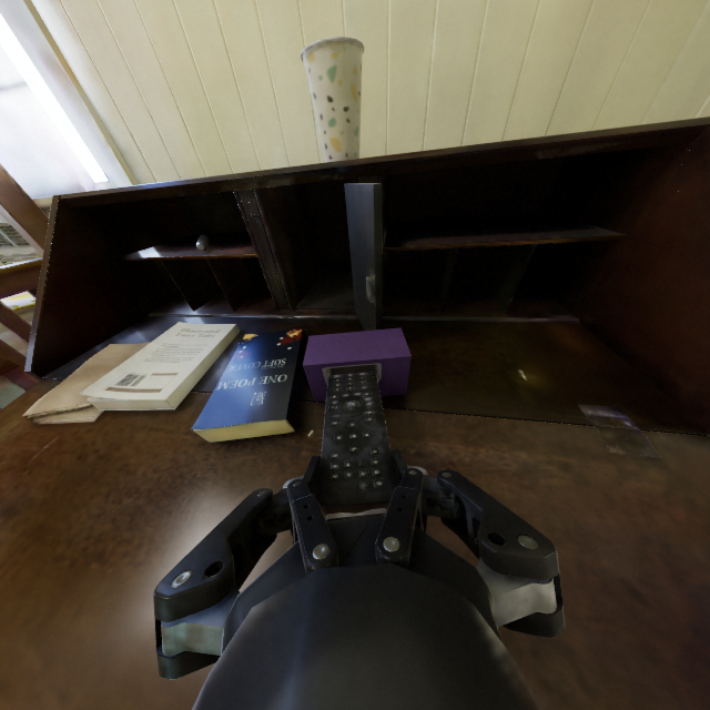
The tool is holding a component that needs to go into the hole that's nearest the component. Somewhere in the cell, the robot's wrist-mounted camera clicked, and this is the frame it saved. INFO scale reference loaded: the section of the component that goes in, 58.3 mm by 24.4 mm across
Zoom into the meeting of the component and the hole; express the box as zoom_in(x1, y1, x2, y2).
zoom_in(230, 330, 460, 560)
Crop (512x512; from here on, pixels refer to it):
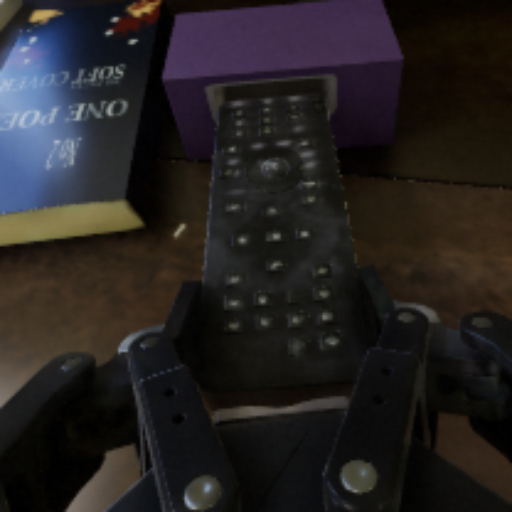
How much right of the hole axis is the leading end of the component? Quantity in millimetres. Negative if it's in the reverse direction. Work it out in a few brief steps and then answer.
Leading end at x=273, y=111, hole at x=272, y=100
Gap along the axis ≈ 6.0 mm
Pushed straight in, it lands at x=272, y=103
Its miss has a component of 0.1 px left
Scale that way ≈ 1.77 px/mm
Offset = 0.1 / 1.77 = 0.1 mm
Final answer: -0.1
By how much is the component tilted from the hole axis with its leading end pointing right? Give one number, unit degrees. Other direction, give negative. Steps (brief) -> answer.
Leading end at x=273, y=111
50 mm back along its center line: x=276, y=184
If it were straight, that would be at x=276, y=189
The difference has a component of 0.8 px right
At about 2.11 px/mm, that's 0.8 / 2.11 = 0.4 mm
Its back end leans asin(0.4 / 50) = 0° that way
Final answer: 0
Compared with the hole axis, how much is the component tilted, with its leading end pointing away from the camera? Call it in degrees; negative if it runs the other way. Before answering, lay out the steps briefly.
Leading end at x=273, y=111
50 mm back along its center line: x=276, y=184
If it were straight, that would be at x=276, y=189
The difference has a component of 4.2 px toward the camera
At about 1.23 px/mm, that's 4.2 / 1.23 = 3.4 mm
Its back end leans asin(3.4 / 50) = 4° that way, so its leading end points away from the camera
Final answer: 4
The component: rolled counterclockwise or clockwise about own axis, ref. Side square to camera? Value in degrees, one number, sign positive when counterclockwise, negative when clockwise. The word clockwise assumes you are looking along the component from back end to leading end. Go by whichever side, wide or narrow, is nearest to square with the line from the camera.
2
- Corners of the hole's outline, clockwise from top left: x=212, y=86, x=328, y=76, x=328, y=113, x=221, y=122
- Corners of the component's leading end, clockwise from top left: x=221, y=100, x=321, y=92, x=321, y=121, x=227, y=129
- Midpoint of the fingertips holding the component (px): x=280, y=293
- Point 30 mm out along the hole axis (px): x=274, y=142
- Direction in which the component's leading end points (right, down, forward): [-0.04, -0.59, 0.80]
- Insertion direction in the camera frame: [-0.04, -0.65, 0.76]
